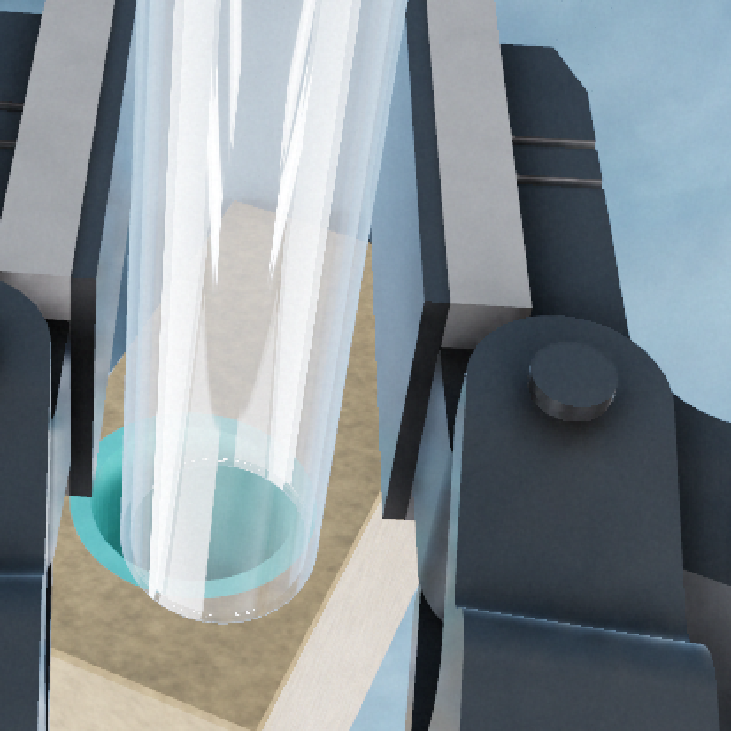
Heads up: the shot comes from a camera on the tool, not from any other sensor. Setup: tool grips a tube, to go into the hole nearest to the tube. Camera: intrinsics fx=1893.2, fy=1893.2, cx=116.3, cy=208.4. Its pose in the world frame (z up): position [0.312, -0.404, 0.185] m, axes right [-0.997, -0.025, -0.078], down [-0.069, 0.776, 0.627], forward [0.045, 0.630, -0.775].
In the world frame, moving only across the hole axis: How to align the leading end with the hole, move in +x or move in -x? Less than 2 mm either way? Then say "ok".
+x

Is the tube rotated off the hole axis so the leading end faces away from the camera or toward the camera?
away

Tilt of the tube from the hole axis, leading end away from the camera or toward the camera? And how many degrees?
away, 7 degrees

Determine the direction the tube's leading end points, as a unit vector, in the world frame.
[0.00, 0.99, -0.13]

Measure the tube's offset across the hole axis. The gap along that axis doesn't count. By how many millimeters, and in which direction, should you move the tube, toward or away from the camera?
6 mm away from the camera

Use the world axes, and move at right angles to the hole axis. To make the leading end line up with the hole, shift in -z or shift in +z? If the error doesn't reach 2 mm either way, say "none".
-z

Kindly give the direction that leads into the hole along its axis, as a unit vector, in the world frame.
[0.00, 1.00, 0.00]
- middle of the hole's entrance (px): (193, 500)
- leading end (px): (218, 539)
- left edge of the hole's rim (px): (91, 492)
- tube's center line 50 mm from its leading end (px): (251, 193)
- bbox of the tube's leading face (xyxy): [121, 459, 316, 624]
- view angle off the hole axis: 42 degrees
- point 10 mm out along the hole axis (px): (197, 433)
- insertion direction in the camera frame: [-0.02, 0.78, 0.63]
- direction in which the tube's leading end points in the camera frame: [-0.01, 0.69, 0.72]
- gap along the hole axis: 0.002 m
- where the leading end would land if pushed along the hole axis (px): (217, 550)
